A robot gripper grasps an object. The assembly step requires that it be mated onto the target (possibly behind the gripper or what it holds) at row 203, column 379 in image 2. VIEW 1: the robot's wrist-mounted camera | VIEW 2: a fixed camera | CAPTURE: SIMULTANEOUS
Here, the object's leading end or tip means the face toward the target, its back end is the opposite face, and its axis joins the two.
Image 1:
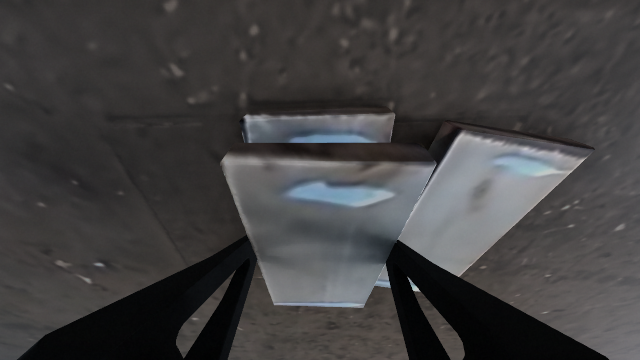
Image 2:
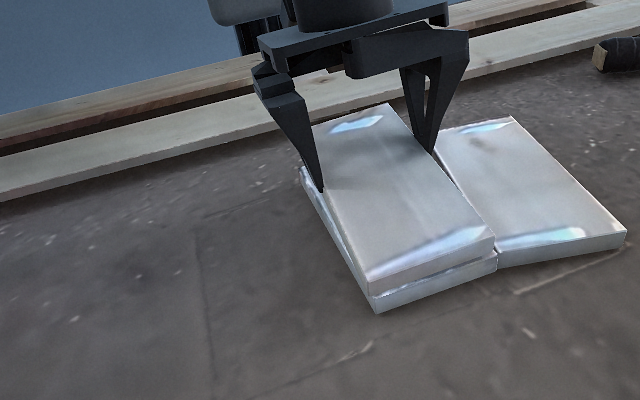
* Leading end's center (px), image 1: (320, 243)
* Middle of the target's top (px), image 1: (319, 227)
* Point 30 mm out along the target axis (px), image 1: (319, 267)
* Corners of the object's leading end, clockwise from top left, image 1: (228, 137), (422, 143), (361, 290), (276, 287)
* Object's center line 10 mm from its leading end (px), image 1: (320, 257)
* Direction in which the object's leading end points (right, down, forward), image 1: [0.03, -0.65, 0.76]
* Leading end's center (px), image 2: (380, 190)
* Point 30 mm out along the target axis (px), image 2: (376, 168)
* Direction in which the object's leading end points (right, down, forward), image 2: [0.13, 0.71, 0.69]
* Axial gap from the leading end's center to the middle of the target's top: 12.2 mm
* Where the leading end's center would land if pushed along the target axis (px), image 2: (381, 204)
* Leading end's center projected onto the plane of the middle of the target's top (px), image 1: (320, 229)

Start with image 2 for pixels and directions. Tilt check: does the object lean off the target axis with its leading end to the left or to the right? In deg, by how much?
2° left

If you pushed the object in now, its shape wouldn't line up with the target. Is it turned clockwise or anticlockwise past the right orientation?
It's turned clockwise past it.

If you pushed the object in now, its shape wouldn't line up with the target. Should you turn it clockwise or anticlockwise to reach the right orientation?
Turn it anticlockwise.

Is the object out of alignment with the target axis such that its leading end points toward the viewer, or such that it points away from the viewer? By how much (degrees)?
7° away

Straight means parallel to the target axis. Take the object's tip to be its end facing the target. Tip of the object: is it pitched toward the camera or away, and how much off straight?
Away, 7°

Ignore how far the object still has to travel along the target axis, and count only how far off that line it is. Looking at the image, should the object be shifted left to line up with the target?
Yes

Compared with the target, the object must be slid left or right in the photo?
Left

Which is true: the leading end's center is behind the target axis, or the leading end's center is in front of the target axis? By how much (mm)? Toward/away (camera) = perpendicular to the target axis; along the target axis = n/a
1.1 mm in front
